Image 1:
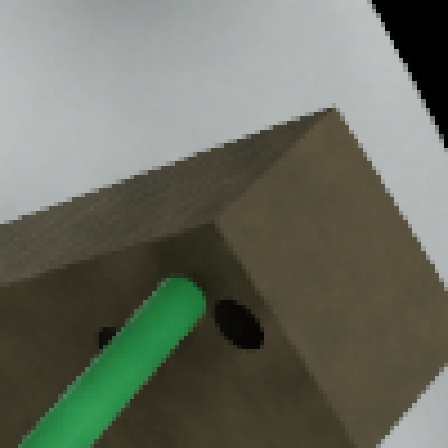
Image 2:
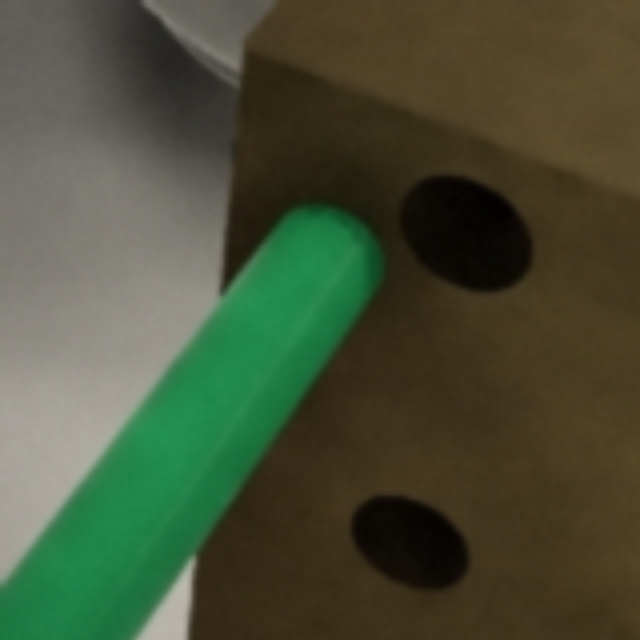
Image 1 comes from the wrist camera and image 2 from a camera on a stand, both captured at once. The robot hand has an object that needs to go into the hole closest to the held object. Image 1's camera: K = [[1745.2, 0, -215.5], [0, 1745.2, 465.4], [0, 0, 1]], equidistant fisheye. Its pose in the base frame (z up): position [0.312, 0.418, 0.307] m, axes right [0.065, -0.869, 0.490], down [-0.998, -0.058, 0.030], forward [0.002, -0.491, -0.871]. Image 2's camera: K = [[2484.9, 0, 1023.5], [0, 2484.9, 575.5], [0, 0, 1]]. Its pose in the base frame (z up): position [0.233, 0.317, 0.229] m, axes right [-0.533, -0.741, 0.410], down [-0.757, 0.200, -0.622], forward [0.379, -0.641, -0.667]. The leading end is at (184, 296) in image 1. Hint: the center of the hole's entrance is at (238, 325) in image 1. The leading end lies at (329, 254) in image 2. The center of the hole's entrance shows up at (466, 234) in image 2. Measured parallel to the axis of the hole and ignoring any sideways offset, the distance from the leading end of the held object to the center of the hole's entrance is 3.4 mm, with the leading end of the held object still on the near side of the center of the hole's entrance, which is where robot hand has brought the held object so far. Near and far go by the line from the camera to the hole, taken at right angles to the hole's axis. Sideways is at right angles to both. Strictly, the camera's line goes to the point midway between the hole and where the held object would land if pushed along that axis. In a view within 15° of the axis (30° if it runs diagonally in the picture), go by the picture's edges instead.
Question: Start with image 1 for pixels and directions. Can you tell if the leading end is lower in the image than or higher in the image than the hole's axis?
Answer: higher
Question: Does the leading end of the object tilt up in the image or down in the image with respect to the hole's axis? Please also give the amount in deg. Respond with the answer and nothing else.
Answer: up, 4°
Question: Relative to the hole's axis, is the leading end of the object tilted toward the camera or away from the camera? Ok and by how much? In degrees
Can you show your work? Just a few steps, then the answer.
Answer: Leading end at (184, 296)
30 mm back along its center line: (80, 418)
If it were straight, that would be at (64, 413)
The difference has a component of 7.3 px toward the camera
At about 3.38 px/mm, that's 7.3 / 3.38 = 2.2 mm
Its back end leans asin(2.2 / 30) = 4° that way, so its leading end points away from the camera
Answer: away, 4°
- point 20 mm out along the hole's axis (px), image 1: (163, 402)
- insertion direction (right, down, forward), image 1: [0.70, -0.62, 0.37]
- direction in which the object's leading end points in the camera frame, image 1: [0.63, -0.64, 0.44]
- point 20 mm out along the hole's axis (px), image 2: (353, 403)
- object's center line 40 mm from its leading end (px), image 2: (86, 597)
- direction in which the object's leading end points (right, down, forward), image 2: [0.13, -0.60, 0.79]
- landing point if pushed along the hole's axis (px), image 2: (348, 228)
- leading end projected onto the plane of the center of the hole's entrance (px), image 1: (196, 284)
